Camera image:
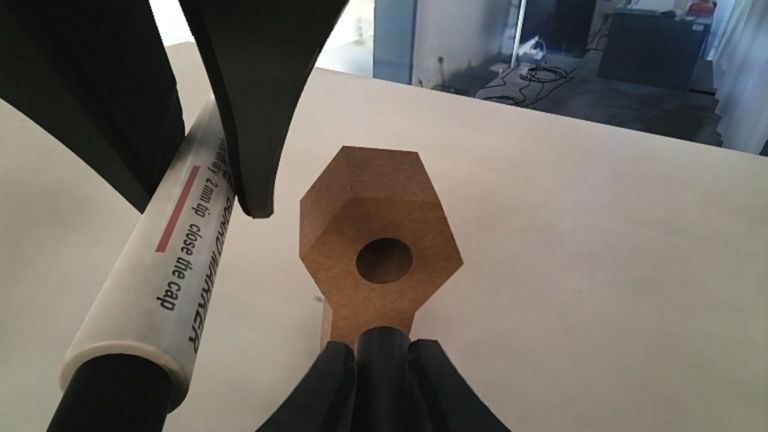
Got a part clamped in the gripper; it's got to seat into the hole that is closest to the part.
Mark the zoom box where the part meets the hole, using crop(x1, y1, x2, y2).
crop(270, 162, 540, 432)
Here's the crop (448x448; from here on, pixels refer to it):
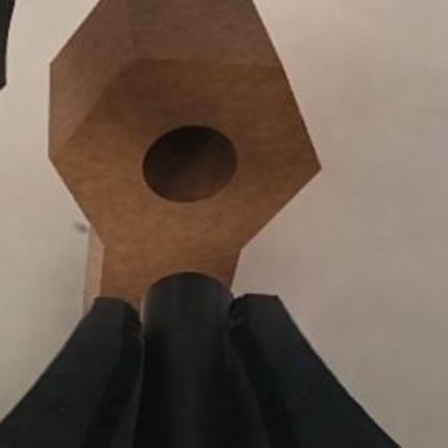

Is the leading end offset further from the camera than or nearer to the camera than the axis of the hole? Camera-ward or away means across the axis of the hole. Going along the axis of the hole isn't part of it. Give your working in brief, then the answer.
Leading end at (188, 304), hole at (190, 165)
Gap along the axis ≈ 23.9 mm
Pushed straight in, it lands at (170, 204)
Its miss has a component of 34.5 px further from the camera
Scale that way ≈ 4.43 px/mm
Offset = 34.5 / 4.43 = 7.8 mm
Answer: Further

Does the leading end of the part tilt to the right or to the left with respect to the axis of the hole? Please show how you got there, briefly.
Leading end at (188, 304)
20 mm back along its center line: (186, 418)
If it were straight, that would be at (209, 417)
The difference has a component of 22.4 px to the left
At about 7.52 px/mm, that's 22.4 / 7.52 = 3.0 mm
Its back end leans asin(3.0 / 20) = 9° that way, so its leading end points to the right
Answer: Right

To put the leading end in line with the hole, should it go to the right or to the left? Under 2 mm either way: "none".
Right
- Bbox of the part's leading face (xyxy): [141, 270, 235, 337]
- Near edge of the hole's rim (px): (182, 126)
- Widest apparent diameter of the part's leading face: 94 px
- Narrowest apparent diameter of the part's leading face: 66 px
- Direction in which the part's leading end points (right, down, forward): [0.01, -0.53, 0.85]
